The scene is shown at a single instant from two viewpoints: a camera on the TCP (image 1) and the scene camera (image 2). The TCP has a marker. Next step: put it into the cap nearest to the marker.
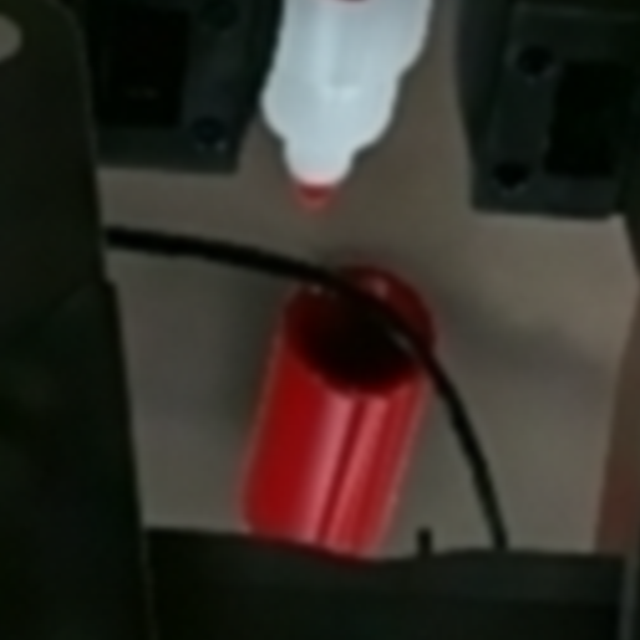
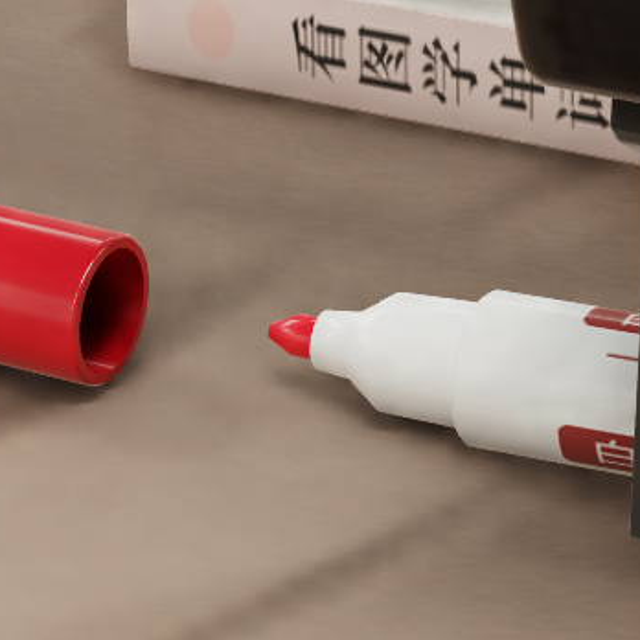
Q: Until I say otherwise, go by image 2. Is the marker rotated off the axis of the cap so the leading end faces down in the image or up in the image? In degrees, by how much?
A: 3° down

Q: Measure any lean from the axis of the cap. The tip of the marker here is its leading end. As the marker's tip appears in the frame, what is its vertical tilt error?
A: Tip tilted down

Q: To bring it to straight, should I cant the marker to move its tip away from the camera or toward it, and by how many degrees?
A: Tip away from the camera, 2°

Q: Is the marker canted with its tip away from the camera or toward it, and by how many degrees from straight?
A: Tip toward the camera, 2°

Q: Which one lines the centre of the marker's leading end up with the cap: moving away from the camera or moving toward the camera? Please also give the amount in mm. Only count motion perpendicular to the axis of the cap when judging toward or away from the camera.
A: 8.1 mm toward

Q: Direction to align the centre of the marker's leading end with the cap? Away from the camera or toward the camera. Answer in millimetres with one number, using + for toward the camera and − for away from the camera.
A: 8.1
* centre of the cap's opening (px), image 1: (360, 328)
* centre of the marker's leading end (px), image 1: (312, 199)
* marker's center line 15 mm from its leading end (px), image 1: (328, 94)
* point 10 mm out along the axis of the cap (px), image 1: (378, 262)
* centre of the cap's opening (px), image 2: (112, 310)
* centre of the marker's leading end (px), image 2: (270, 330)
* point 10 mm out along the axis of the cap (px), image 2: (194, 330)
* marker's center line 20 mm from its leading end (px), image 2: (444, 361)
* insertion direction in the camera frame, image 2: [-0.86, -0.21, 0.47]
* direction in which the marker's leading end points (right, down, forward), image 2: [-0.89, -0.16, 0.43]
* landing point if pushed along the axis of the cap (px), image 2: (149, 302)
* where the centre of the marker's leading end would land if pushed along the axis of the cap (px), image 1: (288, 299)
